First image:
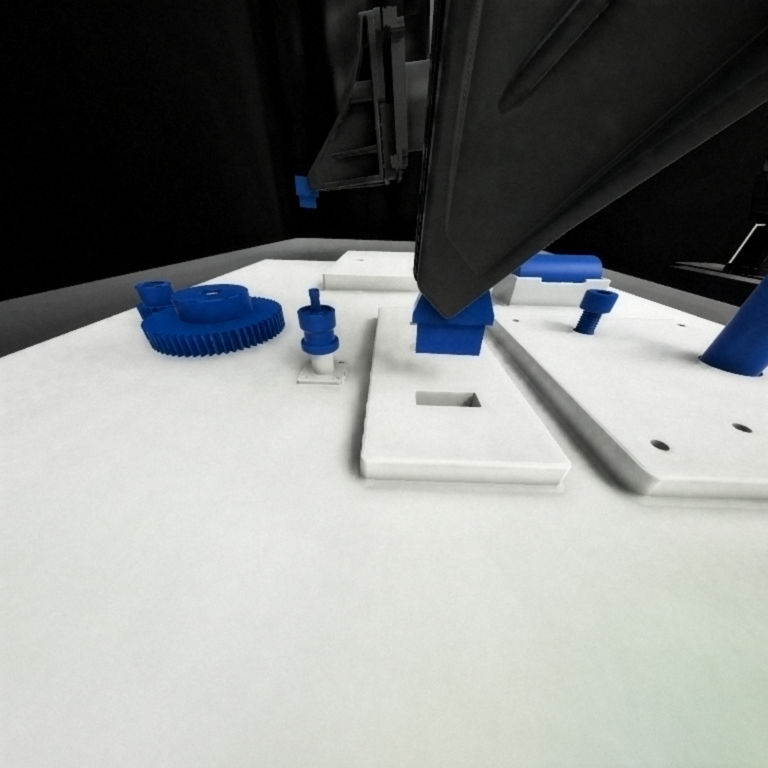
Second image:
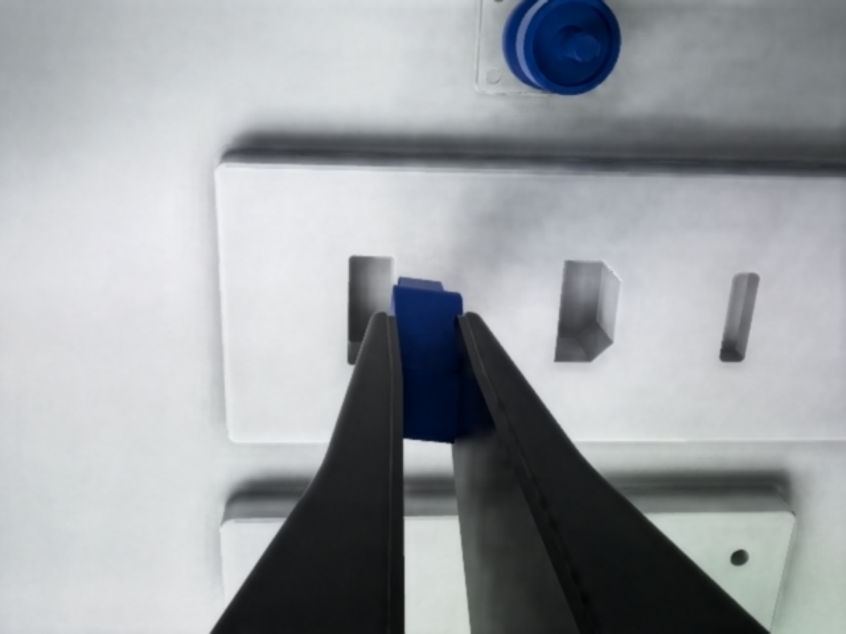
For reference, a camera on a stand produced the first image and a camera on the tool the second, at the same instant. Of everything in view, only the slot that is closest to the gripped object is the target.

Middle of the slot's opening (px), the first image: [446, 398]
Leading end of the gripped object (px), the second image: [411, 335]
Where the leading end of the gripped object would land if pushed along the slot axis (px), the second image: [405, 304]
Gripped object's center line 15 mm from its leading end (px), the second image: [418, 372]
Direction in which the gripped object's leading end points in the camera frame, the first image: [0.02, 0.83, 0.56]
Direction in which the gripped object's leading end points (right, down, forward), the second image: [-0.08, -0.31, 0.95]
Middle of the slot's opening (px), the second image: [370, 311]
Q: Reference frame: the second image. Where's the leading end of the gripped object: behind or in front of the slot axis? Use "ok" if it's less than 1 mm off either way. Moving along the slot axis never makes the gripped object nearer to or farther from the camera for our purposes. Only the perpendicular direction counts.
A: ok
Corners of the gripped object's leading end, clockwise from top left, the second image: [398, 276], [441, 281], [423, 391], [381, 387]
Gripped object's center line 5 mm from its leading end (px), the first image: [448, 333]
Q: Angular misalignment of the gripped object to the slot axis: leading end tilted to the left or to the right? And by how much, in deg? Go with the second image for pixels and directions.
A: 0.3° left
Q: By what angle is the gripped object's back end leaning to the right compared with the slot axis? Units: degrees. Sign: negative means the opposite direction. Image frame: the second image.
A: 0.3
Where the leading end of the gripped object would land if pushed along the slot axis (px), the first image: [439, 387]
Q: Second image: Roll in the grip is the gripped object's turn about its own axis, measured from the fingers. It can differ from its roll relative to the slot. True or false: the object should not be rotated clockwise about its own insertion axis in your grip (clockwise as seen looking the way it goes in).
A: True
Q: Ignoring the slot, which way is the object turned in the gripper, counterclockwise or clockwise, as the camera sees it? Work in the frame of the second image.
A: It's turned clockwise in the gripper.
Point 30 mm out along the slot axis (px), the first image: [466, 300]
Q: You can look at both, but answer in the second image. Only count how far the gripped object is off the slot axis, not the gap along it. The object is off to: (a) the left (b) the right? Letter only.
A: b
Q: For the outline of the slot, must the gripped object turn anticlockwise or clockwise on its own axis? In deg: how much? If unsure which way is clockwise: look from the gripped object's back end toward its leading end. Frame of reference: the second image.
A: 6.9° anticlockwise
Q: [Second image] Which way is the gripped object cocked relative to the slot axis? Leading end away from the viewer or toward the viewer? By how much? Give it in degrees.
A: 2.3° away
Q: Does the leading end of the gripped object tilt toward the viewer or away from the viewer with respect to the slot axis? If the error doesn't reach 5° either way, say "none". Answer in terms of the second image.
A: none
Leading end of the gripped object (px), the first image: [446, 349]
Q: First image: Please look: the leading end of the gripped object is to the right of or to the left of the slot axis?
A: Left
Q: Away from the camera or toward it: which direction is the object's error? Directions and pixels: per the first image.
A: Away from the camera.
